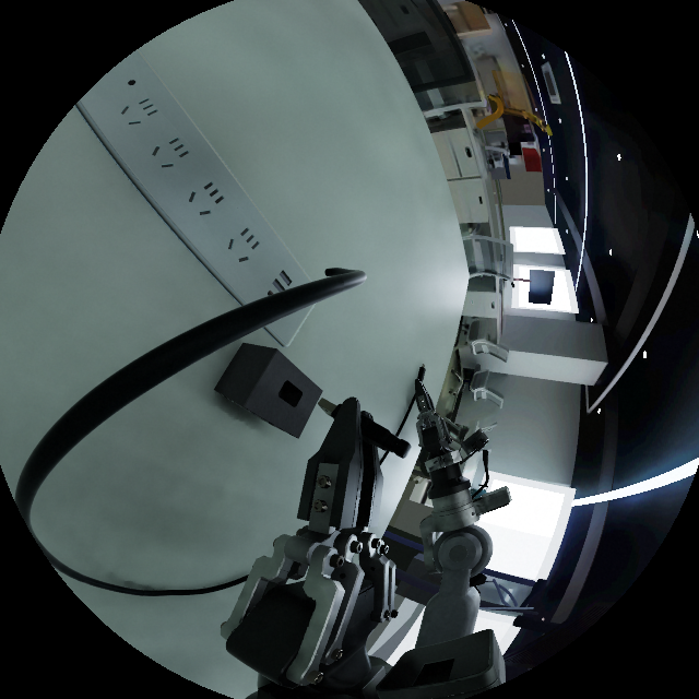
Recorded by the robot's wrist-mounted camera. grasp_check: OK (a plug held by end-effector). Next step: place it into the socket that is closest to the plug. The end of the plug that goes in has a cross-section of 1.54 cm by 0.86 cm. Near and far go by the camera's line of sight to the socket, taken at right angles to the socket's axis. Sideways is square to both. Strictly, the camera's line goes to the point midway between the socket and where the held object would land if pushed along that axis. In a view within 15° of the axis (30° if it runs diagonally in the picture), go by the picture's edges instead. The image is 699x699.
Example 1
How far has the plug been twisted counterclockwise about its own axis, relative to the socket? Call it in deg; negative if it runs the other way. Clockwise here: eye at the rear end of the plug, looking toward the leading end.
-7
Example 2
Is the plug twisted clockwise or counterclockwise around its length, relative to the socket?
Clockwise
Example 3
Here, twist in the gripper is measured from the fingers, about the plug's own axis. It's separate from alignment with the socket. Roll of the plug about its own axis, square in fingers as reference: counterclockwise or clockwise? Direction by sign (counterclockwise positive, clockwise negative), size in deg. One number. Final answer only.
-8
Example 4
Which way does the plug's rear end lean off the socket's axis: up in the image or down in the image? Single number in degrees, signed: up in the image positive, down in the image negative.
-9
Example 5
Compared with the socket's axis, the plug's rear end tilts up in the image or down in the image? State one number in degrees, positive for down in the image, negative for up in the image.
+9
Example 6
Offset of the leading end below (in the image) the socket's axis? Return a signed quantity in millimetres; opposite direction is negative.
+0.1
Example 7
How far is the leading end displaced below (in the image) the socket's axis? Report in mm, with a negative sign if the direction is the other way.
+0.1
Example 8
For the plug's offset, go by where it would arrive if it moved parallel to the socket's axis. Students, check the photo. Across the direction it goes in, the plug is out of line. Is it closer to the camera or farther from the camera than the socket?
Farther
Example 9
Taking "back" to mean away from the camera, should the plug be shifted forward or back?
forward
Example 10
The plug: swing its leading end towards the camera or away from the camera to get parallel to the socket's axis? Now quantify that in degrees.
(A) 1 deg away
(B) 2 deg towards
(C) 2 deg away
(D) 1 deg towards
B
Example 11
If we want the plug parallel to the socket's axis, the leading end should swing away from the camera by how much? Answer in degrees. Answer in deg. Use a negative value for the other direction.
-2
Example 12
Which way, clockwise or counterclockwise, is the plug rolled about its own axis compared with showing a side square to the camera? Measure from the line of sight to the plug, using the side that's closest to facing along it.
Clockwise
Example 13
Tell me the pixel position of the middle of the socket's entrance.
[291, 394]
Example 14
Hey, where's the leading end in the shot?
[324, 406]
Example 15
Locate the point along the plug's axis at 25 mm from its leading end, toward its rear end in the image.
[357, 425]
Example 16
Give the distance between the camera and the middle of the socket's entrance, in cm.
15.9 cm
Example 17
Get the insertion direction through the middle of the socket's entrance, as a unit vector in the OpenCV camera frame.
[-0.80, -0.11, 0.59]
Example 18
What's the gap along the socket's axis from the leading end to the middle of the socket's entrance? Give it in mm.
26.7 mm
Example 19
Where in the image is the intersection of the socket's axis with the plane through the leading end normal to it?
[322, 405]
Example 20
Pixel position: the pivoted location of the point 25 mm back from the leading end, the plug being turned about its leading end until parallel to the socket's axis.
[361, 417]
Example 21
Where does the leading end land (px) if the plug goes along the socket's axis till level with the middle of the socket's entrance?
[292, 395]
